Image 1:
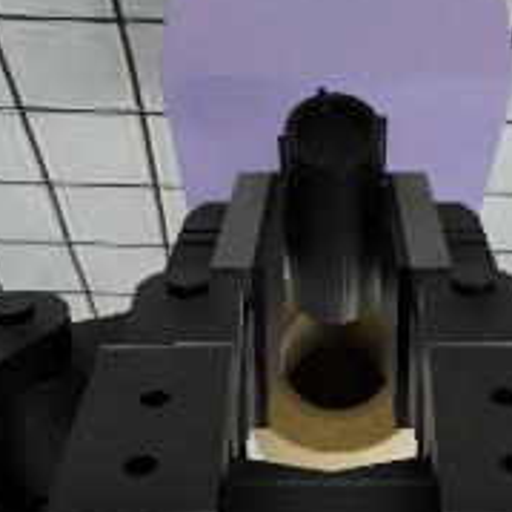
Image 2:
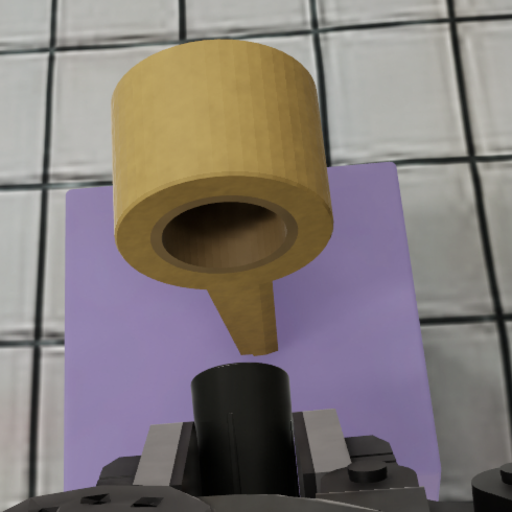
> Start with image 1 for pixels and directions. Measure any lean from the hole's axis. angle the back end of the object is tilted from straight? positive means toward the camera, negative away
-5°
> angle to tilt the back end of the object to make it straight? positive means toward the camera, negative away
+5°
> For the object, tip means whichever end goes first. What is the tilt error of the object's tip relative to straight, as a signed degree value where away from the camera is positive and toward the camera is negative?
-5°
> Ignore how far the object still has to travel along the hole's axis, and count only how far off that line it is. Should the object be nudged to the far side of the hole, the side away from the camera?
No
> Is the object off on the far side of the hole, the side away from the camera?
Yes
